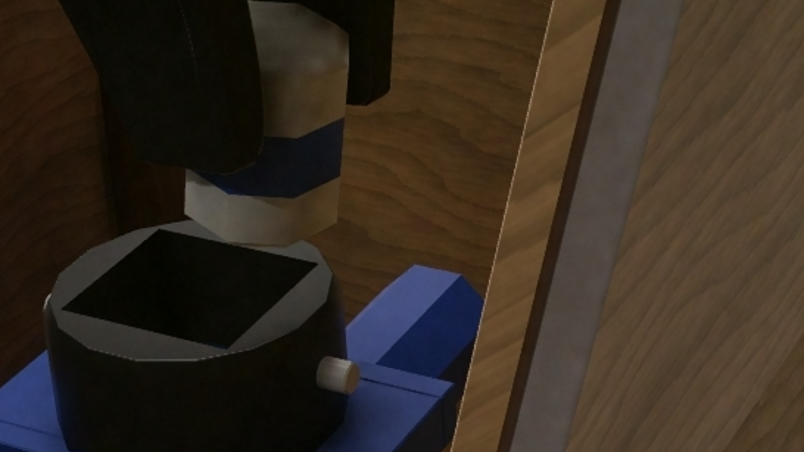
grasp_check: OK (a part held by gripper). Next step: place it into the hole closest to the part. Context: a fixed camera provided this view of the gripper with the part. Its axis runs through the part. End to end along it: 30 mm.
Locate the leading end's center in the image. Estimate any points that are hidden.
(261, 211)
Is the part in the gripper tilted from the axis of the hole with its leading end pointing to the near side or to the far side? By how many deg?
7 deg to the far side
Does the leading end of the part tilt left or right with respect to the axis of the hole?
left
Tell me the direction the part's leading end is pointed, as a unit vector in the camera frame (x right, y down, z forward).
[-0.06, 0.82, 0.57]
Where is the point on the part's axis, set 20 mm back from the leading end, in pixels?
(267, 94)
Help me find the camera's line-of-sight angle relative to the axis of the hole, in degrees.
60
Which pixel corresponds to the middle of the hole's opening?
(191, 286)
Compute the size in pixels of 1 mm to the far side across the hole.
3.2
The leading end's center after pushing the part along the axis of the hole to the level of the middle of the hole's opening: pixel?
(270, 318)
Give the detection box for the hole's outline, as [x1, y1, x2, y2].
[59, 228, 320, 350]
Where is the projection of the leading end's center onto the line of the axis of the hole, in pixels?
(179, 181)
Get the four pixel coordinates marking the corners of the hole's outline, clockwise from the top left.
(59, 309), (158, 228), (320, 263), (226, 350)
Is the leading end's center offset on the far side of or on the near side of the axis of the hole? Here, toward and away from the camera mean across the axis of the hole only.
near side
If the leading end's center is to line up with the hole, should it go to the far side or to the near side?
far side
